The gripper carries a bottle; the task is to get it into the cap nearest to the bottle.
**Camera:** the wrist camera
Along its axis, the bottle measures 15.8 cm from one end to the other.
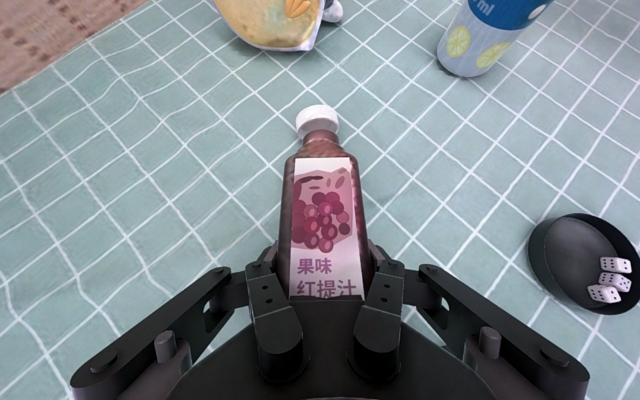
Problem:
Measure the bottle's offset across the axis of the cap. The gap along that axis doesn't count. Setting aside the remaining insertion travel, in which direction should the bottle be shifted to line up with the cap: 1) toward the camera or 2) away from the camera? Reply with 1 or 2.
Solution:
1
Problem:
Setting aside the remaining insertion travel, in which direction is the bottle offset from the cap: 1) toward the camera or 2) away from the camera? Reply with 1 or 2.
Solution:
2
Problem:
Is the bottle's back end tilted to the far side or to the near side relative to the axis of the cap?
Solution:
Near side
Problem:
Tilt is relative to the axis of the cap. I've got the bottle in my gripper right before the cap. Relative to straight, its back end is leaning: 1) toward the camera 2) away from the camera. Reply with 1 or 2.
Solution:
1
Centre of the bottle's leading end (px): [320, 143]
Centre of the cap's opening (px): [318, 131]
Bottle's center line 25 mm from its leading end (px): [321, 164]
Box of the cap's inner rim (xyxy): [299, 118, 337, 141]
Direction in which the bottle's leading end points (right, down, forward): [-0.02, -0.89, 0.46]
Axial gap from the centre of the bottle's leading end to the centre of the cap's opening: 11.6 mm
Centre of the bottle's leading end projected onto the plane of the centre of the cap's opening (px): [319, 133]
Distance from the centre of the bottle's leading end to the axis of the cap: 3.0 mm
